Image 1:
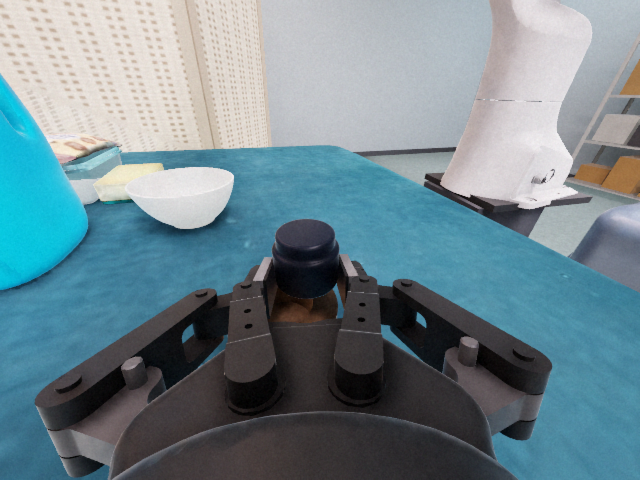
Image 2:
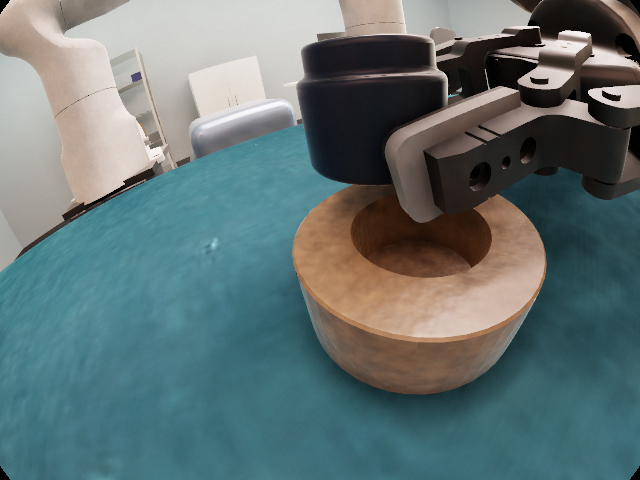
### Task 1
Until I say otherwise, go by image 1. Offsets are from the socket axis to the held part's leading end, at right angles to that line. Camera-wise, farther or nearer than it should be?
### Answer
Farther

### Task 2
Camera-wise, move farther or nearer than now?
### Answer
Nearer

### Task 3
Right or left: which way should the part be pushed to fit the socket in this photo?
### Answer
It should be pushed to the left.

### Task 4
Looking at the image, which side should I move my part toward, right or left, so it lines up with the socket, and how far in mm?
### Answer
Left, 17 mm

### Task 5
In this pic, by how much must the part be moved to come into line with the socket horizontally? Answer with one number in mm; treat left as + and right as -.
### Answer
+17 mm
